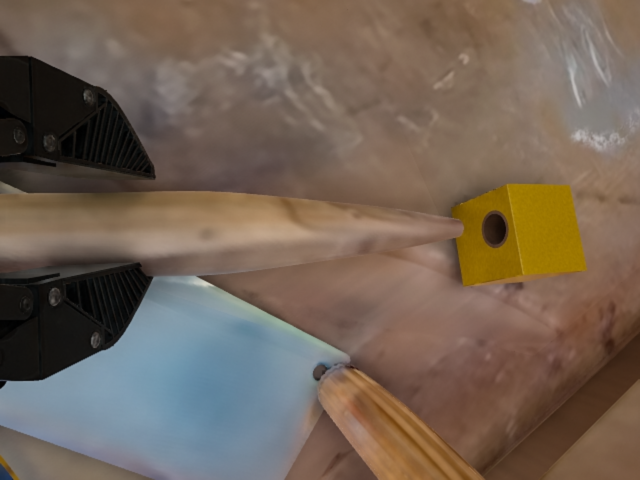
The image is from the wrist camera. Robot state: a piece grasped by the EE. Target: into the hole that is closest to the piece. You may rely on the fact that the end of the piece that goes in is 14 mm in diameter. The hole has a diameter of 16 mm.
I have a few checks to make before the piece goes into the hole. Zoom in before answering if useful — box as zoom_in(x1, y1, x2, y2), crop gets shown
zoom_in(380, 100, 580, 300)
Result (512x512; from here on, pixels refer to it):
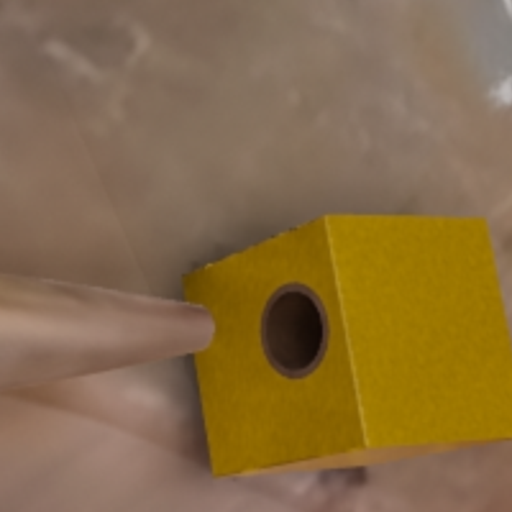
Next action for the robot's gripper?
Move the piece 1.0 mm down in the image and 7.2 mm farther from the camera. Then guide it straight in.
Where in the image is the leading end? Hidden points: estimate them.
(208, 327)
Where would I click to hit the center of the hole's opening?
(293, 330)
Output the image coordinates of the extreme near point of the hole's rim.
(322, 330)
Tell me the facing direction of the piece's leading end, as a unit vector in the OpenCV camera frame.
[0.93, -0.02, 0.38]
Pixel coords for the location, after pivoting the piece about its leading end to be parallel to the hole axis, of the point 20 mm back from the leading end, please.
(119, 329)
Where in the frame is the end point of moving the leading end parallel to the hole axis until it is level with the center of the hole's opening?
(319, 325)
